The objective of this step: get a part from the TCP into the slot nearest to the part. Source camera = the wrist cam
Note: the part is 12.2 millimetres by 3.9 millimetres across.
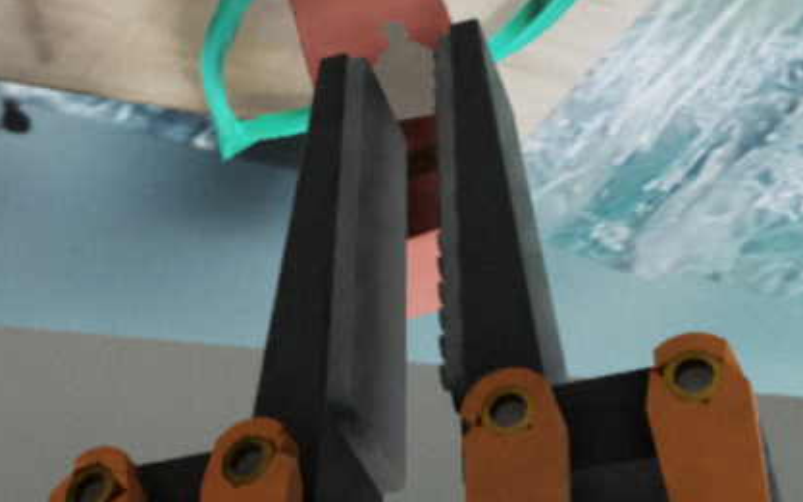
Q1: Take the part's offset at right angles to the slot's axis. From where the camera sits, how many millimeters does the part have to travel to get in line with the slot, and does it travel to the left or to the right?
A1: 2.3 mm, to the left
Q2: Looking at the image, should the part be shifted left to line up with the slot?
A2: Yes
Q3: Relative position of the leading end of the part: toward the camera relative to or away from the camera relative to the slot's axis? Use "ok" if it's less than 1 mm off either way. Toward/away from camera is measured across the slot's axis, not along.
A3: Toward
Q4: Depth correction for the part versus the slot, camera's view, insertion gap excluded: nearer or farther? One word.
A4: farther
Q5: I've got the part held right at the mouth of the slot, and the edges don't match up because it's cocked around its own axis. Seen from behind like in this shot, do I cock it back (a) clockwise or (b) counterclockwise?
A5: b
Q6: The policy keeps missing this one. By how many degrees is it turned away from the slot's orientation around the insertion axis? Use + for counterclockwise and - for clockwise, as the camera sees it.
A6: -17°
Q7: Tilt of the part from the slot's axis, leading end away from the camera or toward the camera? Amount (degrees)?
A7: 18 deg toward
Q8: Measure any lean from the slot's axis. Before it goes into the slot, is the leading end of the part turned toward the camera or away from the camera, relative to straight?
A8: toward
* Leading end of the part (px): [428, 121]
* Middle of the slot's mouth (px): [427, 159]
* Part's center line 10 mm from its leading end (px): [408, 74]
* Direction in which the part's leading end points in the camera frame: [0.33, 0.77, 0.55]
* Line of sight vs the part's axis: 53 deg
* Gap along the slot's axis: 13.2 mm
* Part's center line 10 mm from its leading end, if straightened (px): [415, 86]
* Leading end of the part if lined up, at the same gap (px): [411, 117]
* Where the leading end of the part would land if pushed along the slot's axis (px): [443, 163]
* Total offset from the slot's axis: 3.0 mm
